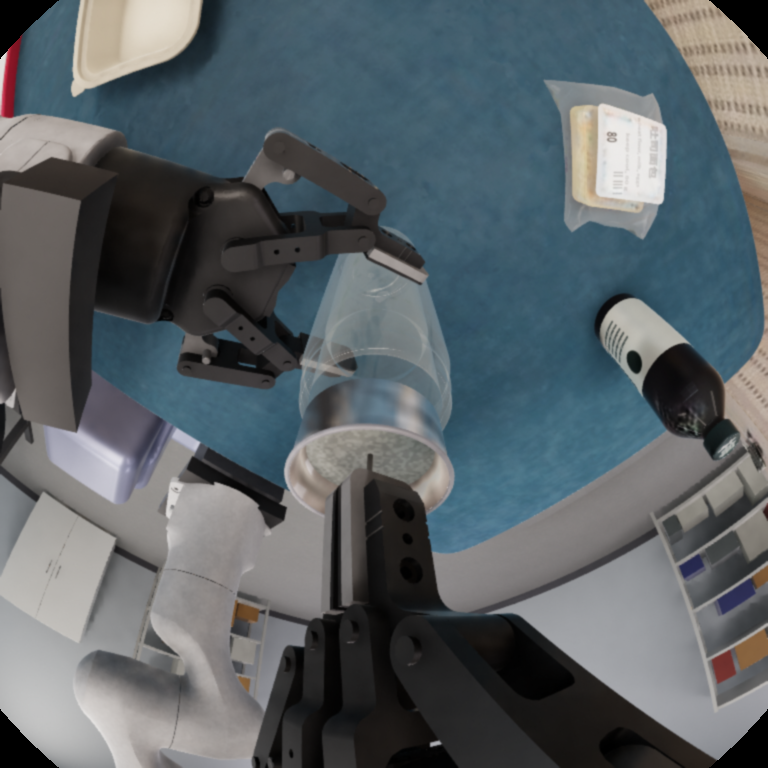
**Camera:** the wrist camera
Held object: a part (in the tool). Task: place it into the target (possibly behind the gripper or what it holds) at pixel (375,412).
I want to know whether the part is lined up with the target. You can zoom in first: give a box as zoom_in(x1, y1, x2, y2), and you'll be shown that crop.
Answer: zoom_in(230, 250, 500, 520)
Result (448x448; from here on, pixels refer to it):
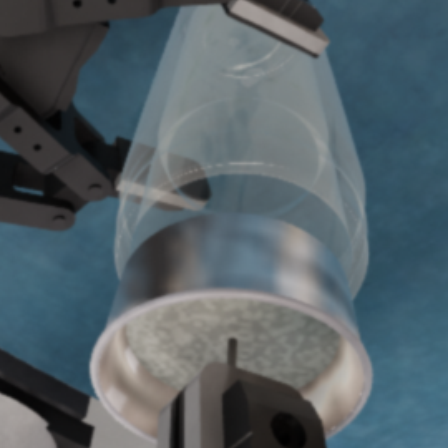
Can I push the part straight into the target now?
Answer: Not yet. Shift the part 7.9 mm away from the camera. Then slide it straight in.
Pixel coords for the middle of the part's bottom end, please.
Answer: (234, 305)
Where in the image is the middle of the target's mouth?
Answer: (241, 269)
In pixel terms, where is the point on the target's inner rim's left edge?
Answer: (129, 264)
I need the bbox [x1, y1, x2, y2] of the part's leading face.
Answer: [120, 212, 349, 375]
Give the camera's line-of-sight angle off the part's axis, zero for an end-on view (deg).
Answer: 46 deg
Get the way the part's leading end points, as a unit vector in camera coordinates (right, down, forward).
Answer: [0.01, -0.61, 0.79]
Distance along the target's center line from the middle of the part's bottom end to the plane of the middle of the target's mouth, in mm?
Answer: 19.7 mm
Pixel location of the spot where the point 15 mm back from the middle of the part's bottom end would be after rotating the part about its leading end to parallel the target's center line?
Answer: (232, 362)
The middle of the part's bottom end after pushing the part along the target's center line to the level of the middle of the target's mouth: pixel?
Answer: (236, 243)
